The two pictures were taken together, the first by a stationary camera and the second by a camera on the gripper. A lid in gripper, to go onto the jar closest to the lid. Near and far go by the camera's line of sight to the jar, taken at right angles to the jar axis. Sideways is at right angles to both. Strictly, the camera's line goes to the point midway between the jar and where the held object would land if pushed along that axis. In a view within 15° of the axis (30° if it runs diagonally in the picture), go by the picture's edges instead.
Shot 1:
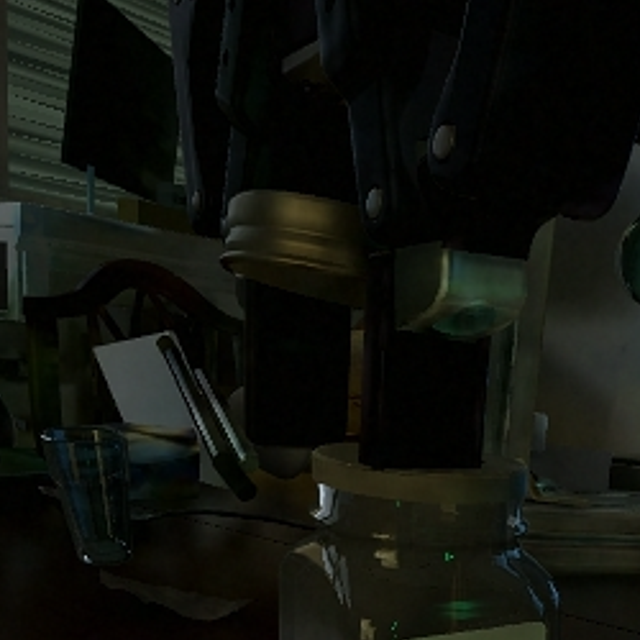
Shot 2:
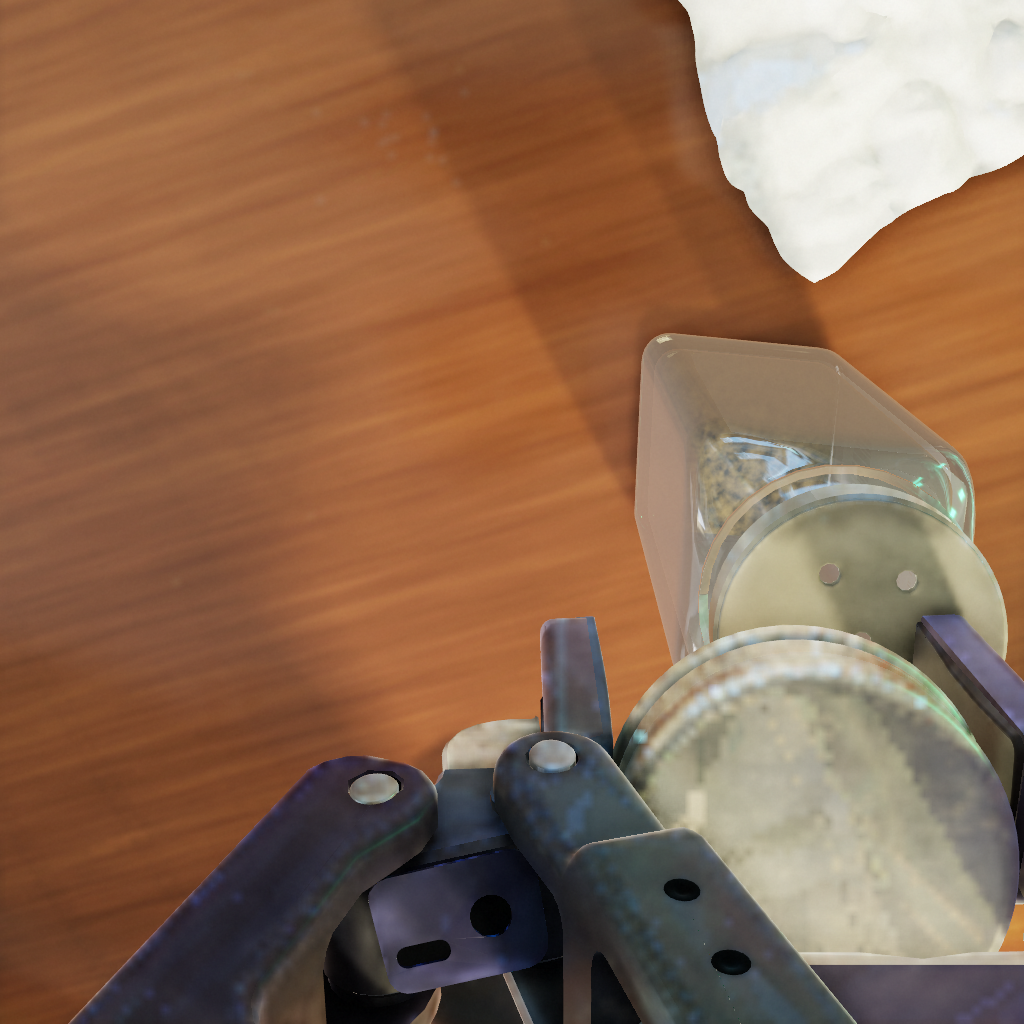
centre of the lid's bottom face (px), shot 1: (346, 294)
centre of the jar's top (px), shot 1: (421, 455)
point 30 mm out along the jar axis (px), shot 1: (433, 292)
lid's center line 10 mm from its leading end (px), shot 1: (354, 240)
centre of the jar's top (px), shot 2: (860, 645)
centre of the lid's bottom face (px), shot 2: (797, 819)
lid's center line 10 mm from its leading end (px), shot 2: (819, 858)
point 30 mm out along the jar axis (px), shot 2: (937, 749)
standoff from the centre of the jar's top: 28 mm
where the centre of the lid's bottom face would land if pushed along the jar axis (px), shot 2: (748, 710)
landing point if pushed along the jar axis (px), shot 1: (337, 444)

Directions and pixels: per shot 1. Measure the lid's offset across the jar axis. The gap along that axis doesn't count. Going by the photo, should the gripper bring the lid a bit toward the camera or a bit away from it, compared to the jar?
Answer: A bit toward the camera, 8 mm.

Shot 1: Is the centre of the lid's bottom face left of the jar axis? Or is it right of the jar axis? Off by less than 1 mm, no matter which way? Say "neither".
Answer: left

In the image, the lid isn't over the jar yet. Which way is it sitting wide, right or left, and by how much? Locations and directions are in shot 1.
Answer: Left, 16 mm

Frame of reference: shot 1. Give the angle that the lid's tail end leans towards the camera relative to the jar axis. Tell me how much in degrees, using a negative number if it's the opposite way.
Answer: -4

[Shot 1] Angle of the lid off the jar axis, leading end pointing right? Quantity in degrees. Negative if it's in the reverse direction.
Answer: -5
